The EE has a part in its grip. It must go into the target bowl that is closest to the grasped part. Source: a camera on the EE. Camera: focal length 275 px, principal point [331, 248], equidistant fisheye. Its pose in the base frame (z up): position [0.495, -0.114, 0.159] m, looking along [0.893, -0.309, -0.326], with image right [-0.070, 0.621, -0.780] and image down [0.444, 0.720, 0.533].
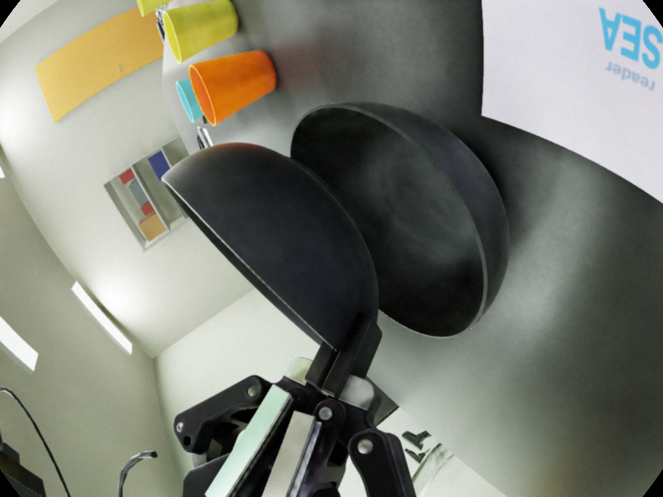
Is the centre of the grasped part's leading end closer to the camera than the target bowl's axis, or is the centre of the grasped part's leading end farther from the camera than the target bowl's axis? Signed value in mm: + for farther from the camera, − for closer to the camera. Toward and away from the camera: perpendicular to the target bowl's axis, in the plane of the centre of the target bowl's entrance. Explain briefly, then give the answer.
Leading end at [309, 208], target bowl at [368, 236]
Gap along the axis ≈ 14.6 mm
Pushed straight in, it lands at [325, 198]
Its miss has a component of 15.8 px farther from the camera
Scale that way ≈ 0.63 px/mm
Offset = 15.8 / 0.63 = 25.1 mm
=> 25.1
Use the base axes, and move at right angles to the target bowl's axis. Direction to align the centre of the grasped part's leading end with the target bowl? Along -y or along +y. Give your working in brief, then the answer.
Move down in the image ≈ 37.1 mm, along [0.39, 0.92, 0.00]
Move farther from the camera ≈ -25.0 mm, along [0.92, -0.39, 0.00]
y: 37.1 × 0.92 + -25.0 × -0.39 = 43.9 mm
=> +y
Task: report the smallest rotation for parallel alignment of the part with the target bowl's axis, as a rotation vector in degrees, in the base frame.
[12, -4, 0]
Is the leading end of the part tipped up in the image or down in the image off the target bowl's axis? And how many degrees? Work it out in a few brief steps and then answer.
Leading end at [309, 208]
50 mm back along its center line: [258, 259]
If it were straight, that would be at [248, 246]
The difference has a component of 16.1 px down in the image
At about 1.52 px/mm, that's 16.1 / 1.52 = 10.6 mm
Its tail end leans asin(10.6 / 50) = 12° that way, so its leading end points up in the image
=> Up, 12 deg
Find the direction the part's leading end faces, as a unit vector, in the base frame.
[-0.07, -0.20, -0.98]
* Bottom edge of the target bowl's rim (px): [428, 335]
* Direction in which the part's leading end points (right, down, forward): [0.64, -0.70, 0.32]
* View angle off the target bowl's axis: 63 deg
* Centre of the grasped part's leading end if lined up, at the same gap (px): [351, 248]
